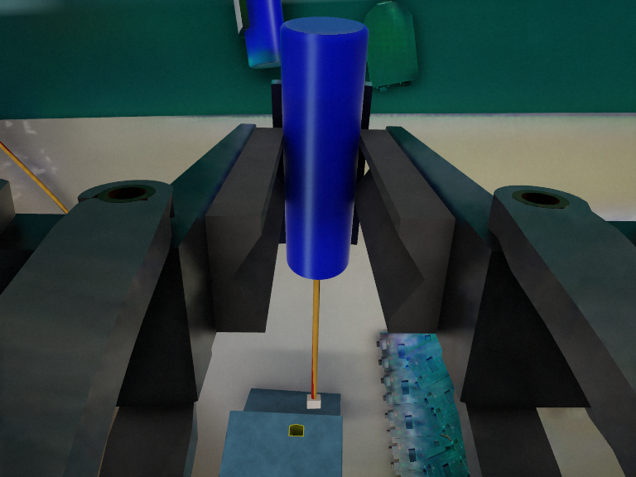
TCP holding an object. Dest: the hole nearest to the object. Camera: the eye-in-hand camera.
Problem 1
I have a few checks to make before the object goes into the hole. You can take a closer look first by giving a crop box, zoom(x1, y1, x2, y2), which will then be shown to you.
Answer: zoom(270, 340, 380, 450)
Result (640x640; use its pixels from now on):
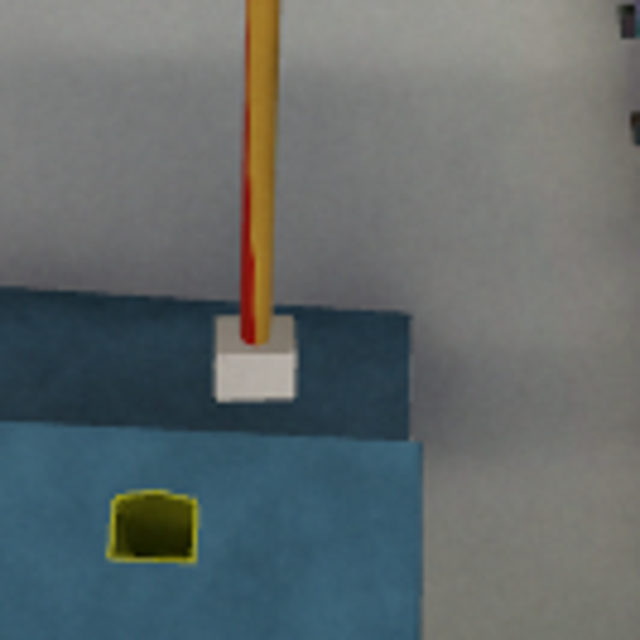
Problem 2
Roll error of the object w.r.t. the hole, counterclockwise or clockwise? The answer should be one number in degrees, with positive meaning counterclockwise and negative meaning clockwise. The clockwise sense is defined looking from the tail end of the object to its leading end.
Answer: 5
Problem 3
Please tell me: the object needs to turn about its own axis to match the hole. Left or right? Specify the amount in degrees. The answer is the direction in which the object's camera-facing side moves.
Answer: Left, 5°
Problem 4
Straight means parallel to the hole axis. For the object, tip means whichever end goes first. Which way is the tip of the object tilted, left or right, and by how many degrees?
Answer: Left, 2 degrees
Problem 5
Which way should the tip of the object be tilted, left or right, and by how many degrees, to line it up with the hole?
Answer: Right, 2 degrees
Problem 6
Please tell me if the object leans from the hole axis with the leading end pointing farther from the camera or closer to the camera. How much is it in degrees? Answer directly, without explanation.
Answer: Closer, 12°
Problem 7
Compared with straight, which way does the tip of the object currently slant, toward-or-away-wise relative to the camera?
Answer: Toward the camera
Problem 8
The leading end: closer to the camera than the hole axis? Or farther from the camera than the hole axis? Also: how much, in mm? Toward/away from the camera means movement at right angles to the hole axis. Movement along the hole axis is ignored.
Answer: Closer, 0.8 mm
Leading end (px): [254, 378]
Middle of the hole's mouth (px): [154, 525]
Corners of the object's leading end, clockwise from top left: [214, 357], [292, 355], [294, 400], [215, 402]
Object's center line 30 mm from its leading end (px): [262, 114]
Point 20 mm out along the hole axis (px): [146, 442]
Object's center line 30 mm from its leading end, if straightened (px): [254, 207]
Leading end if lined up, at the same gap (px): [140, 374]
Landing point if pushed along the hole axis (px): [253, 529]
